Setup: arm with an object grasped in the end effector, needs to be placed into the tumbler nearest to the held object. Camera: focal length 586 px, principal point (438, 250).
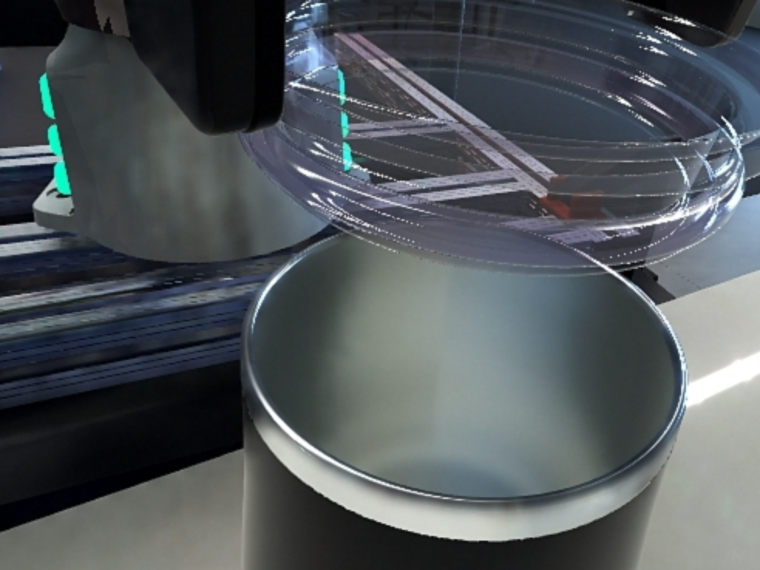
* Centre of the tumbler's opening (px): (465, 317)
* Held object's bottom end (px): (484, 140)
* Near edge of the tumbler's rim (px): (443, 493)
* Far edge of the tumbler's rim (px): (476, 222)
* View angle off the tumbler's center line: 53 degrees
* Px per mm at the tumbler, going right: 5.5
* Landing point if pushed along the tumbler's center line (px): (462, 315)
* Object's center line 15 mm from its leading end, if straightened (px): (497, 39)
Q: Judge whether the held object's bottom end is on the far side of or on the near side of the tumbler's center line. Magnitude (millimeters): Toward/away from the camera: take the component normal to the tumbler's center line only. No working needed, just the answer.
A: Far side, 0.5 mm
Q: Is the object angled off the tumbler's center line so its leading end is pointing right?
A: No
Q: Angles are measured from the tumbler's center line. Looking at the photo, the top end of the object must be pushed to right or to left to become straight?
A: left
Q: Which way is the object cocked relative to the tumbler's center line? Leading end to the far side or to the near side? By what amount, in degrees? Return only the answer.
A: Far side, 4 degrees
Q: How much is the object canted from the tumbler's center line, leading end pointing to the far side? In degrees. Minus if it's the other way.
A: 4
